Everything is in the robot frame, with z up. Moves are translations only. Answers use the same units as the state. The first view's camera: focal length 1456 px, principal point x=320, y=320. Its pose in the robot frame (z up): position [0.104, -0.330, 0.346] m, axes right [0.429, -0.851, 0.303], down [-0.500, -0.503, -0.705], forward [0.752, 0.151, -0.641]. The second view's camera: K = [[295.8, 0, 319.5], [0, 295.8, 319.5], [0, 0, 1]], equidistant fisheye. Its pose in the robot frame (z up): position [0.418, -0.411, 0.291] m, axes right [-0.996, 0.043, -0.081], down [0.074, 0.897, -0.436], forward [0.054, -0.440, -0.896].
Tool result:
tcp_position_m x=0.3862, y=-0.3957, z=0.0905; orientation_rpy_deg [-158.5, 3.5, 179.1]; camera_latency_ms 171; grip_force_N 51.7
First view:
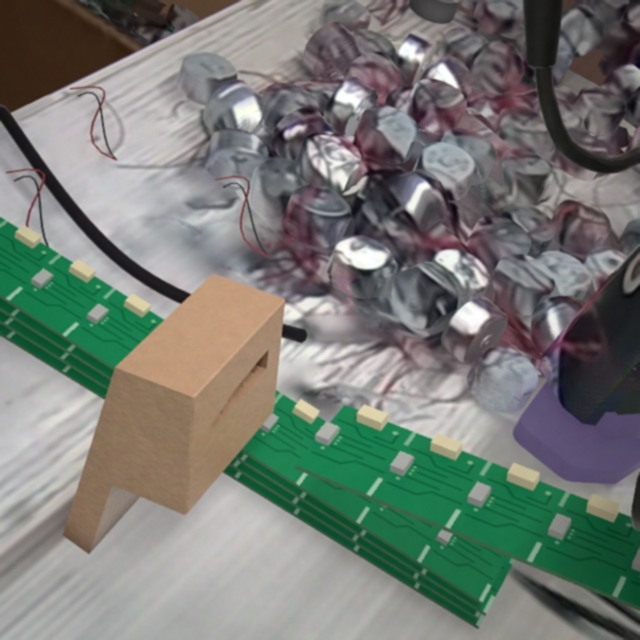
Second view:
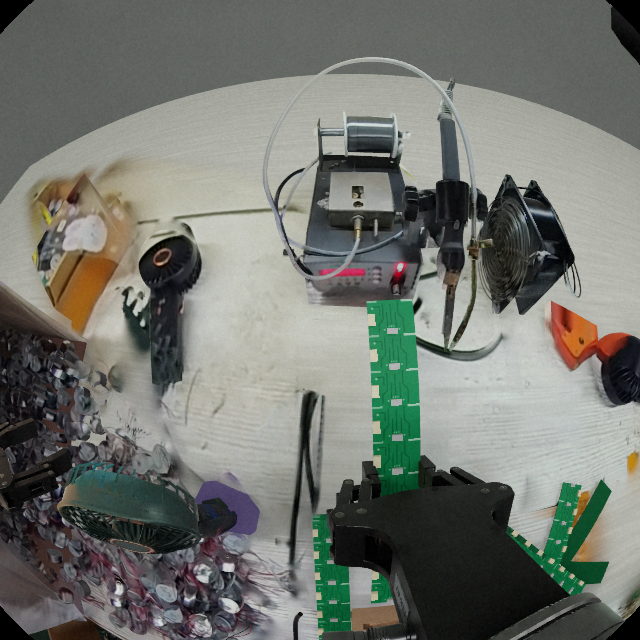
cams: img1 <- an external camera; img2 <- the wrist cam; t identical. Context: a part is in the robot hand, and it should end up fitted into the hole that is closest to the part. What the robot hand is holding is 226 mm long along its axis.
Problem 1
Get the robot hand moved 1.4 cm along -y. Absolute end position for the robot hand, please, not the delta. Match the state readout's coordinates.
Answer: x=0.3862, y=-0.4097, z=0.0905
